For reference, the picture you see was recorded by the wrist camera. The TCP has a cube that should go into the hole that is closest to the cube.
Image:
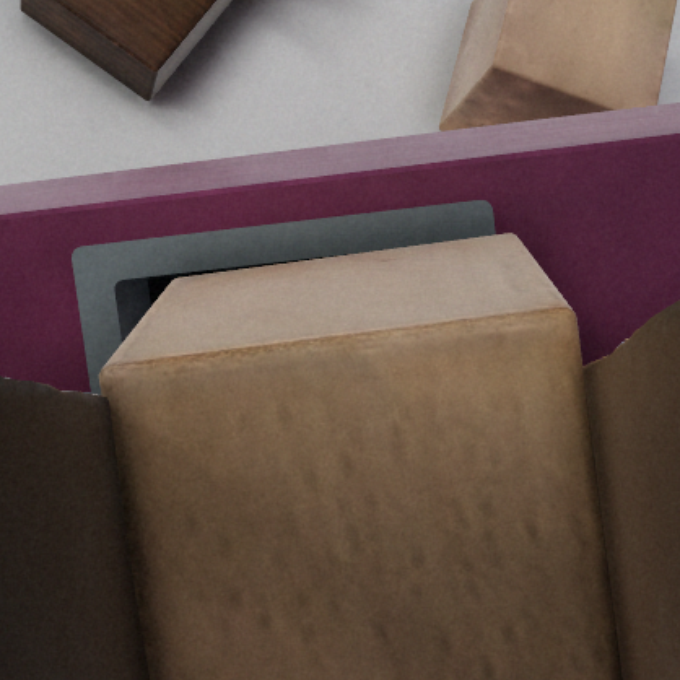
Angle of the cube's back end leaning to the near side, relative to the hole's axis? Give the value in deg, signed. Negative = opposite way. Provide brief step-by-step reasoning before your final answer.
Leading end at (365, 421)
30 mm back along its center line: (364, 566)
If it were straight, that would be at (368, 561)
The difference has a component of 5.0 px to the far side
At about 15.05 px/mm, that's 5.0 / 15.05 = 0.3 mm
Its back end leans asin(0.3 / 30) = 1° that way, so its leading end points to the near side
So: -1
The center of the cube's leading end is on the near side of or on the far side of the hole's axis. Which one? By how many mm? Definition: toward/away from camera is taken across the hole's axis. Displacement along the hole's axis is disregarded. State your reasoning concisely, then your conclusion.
Leading end at (365, 421), hole at (303, 427)
Gap along the axis ≈ 4.6 mm
Pushed straight in, it lands at (365, 406)
Its miss has a component of 25.8 px to the near side
Scale that way ≈ 10.6 px/mm
Offset = 25.8 / 10.6 = 2.4 mm
So: 2.4 mm to the near side
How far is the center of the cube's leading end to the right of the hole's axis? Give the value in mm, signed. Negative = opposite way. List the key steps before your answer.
Leading end at (365, 421), hole at (303, 427)
Gap along the axis ≈ 4.6 mm
Pushed straight in, it lands at (365, 406)
Its miss has a component of 60.1 px right
Scale that way ≈ 10.93 px/mm
Offset = 60.1 / 10.93 = 5.5 mm
So: 5.5
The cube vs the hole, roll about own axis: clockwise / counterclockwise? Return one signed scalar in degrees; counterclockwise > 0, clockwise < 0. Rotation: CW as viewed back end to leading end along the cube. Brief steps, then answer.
Across its leading end, its midline runs from (196, 441) to (539, 400)
Matched to the hole, that would run from (195, 437) to (540, 404)
So it's rolled about 1° counterclockwise
So: 1
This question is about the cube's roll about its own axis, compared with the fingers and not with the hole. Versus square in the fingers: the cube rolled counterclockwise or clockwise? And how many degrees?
1 degree counterclockwise
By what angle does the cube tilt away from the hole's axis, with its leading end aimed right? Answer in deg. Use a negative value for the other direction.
0
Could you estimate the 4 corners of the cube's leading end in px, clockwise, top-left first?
(169, 277), (517, 230), (561, 564), (222, 600)
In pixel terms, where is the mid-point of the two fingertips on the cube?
(352, 366)
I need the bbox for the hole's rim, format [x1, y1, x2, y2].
[113, 241, 493, 603]
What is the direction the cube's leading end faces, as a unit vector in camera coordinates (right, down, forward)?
[0.09, -0.12, 0.99]
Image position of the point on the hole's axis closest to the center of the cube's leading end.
(301, 443)
